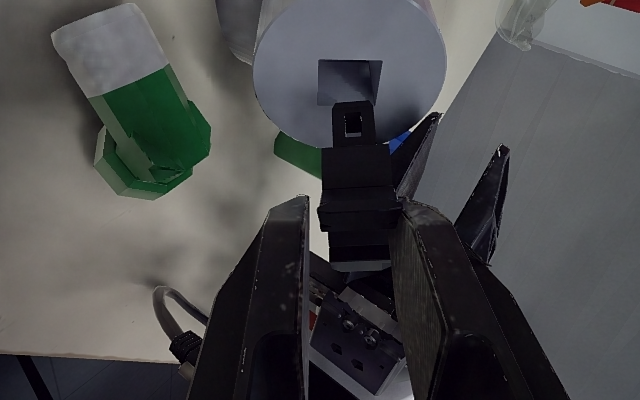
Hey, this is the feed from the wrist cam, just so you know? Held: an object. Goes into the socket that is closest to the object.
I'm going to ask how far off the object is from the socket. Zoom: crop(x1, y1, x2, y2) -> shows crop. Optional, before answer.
crop(180, 0, 510, 330)
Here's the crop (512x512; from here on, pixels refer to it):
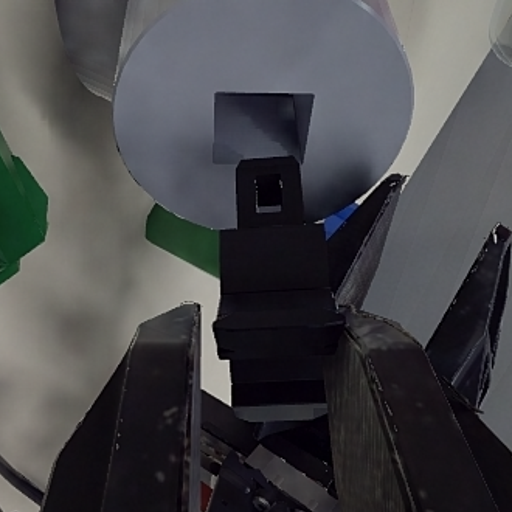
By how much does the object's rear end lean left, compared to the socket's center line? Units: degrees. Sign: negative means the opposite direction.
+1
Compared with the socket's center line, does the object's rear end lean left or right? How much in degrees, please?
Left, 1°
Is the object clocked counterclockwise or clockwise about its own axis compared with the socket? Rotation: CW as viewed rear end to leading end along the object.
Counterclockwise
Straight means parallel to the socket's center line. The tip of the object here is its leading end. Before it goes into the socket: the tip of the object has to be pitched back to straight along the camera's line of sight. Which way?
Away from the lens
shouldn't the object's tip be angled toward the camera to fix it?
no
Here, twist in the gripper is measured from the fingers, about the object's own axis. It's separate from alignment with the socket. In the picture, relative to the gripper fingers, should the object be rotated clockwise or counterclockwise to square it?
It should be rotated clockwise.
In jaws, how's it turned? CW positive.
-7°
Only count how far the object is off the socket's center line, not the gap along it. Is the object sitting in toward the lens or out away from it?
out
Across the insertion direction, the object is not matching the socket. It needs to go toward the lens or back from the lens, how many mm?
Toward the lens, 1.9 mm.
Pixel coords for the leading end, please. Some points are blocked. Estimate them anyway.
(267, 170)
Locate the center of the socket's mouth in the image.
(261, 130)
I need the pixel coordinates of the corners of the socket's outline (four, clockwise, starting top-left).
(214, 91), (315, 93), (302, 165), (212, 163)
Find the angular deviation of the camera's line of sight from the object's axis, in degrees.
51°
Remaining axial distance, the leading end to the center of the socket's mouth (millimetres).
10.0 mm
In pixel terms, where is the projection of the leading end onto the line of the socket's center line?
(263, 162)
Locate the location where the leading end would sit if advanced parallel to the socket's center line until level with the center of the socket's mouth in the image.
(264, 138)
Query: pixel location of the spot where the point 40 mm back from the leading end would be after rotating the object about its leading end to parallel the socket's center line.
(281, 338)
